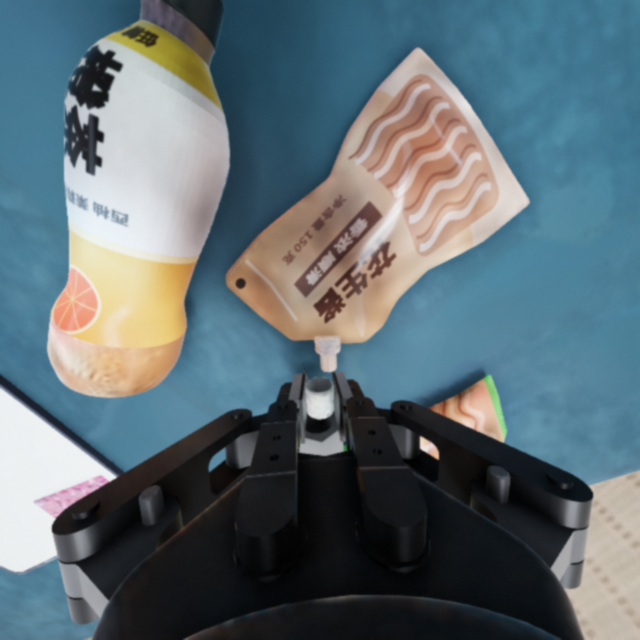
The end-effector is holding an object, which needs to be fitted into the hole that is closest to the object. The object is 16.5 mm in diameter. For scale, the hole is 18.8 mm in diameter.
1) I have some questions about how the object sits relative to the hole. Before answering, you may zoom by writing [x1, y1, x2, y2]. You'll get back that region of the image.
[280, 360, 380, 460]
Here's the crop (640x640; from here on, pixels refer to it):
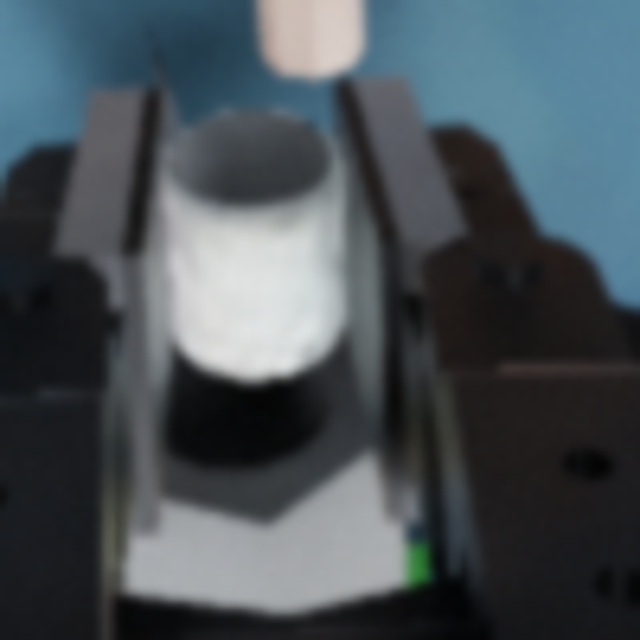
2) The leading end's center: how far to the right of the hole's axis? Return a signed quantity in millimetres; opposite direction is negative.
2.4
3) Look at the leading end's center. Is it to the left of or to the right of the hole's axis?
right
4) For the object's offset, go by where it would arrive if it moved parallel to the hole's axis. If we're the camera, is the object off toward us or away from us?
away from us
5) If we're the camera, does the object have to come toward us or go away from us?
toward us
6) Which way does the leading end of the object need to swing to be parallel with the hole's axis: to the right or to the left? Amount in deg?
right, 1°
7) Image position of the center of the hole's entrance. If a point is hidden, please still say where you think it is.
x=236, y=391
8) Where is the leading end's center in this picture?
x=257, y=323
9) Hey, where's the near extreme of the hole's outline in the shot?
x=240, y=470
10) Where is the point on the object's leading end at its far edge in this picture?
x=253, y=262
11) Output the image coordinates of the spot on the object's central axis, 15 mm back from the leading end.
x=252, y=194
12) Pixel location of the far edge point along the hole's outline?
x=232, y=320
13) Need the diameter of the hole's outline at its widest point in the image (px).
200 px
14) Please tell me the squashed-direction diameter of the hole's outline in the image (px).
148 px
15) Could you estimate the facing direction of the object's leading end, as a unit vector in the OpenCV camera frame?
[0.03, 0.92, 0.40]
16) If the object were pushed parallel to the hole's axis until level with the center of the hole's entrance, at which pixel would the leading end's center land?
x=260, y=375
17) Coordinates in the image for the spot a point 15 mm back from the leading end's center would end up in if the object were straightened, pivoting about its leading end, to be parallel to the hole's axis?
x=250, y=191
